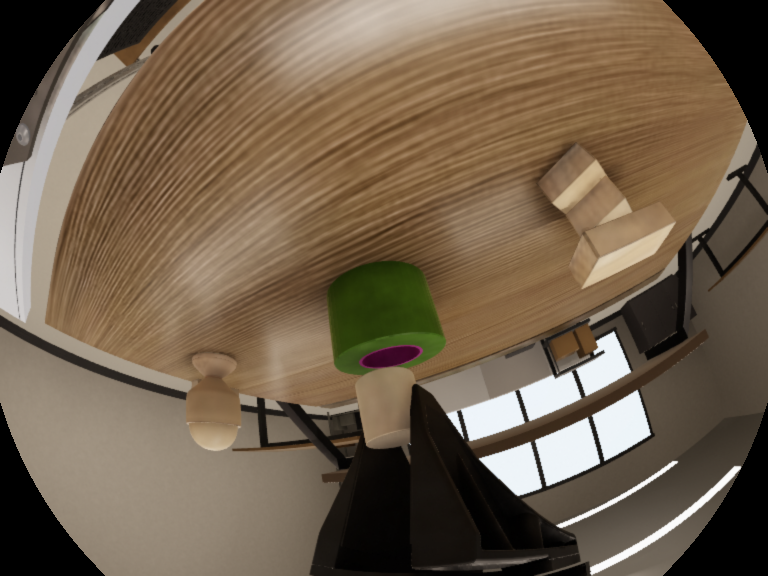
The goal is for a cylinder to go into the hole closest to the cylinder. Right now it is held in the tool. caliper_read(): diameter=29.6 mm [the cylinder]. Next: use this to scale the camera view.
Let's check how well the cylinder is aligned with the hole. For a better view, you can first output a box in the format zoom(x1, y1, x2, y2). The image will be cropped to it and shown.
zoom(310, 340, 460, 490)
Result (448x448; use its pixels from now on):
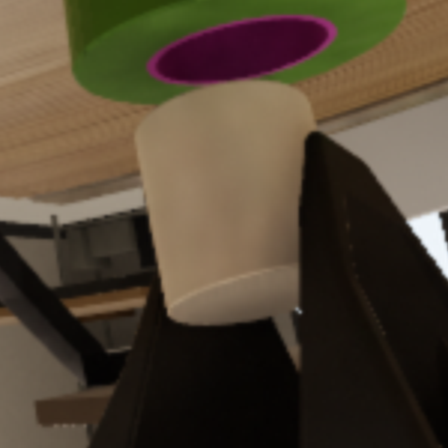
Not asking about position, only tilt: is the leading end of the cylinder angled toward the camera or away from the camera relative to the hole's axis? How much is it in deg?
away, 13°
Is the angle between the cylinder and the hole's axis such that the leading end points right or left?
left
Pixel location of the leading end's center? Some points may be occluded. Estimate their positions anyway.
(222, 123)
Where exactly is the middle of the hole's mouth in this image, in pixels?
(242, 53)
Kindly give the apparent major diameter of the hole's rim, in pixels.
175 px
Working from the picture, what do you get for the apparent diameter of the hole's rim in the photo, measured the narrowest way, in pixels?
54 px
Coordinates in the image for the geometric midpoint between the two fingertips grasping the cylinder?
(271, 188)
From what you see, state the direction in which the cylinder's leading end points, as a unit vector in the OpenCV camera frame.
[-0.21, -0.68, 0.70]
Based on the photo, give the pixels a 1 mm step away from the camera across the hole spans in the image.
1.7
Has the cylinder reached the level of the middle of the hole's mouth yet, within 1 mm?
no
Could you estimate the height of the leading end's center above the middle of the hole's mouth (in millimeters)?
13.1 mm
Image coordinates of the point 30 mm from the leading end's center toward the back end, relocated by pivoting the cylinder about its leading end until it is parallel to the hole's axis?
(260, 301)
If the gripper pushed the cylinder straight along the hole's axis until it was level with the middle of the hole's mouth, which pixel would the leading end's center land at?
(207, 50)
